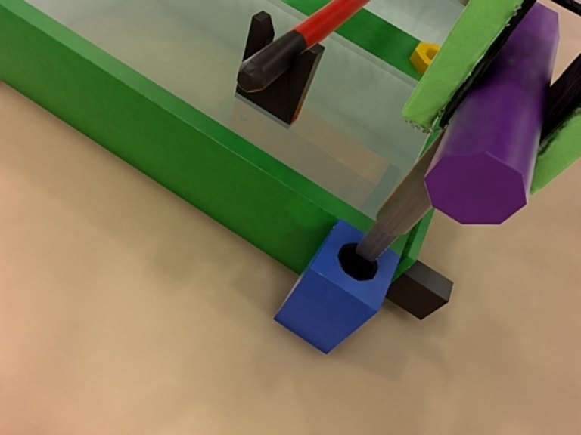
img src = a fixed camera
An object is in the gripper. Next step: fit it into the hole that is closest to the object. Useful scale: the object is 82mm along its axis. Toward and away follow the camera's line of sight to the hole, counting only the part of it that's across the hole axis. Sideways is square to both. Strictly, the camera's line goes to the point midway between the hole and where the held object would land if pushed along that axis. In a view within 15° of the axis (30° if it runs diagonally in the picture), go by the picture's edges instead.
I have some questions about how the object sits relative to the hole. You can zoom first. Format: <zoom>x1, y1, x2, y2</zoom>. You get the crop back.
<zoom>310, 200, 430, 320</zoom>
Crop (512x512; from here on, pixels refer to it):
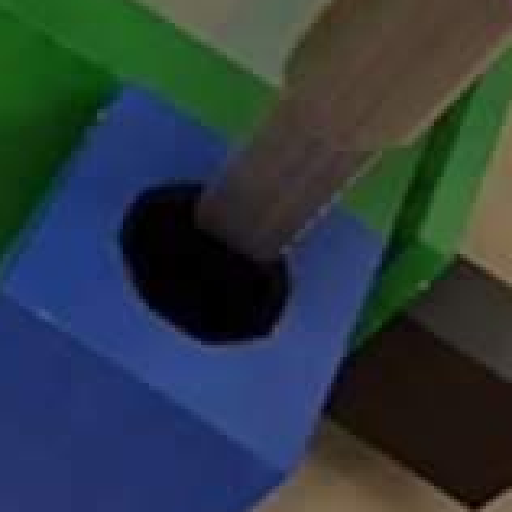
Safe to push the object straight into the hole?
Not yet. Swing the object's top 4 degrees further from the camera, pivoting on its lower end. Shift the object 4.4 mm nearer to the camera. Then push it straight in.
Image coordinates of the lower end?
(237, 218)
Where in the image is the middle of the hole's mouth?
(205, 260)
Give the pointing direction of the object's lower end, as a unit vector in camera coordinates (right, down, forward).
[-0.25, 0.53, 0.81]
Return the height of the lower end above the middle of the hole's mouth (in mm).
1.8 mm
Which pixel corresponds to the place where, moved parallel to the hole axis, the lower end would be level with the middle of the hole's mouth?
(228, 229)
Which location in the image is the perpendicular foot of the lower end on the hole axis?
(214, 250)
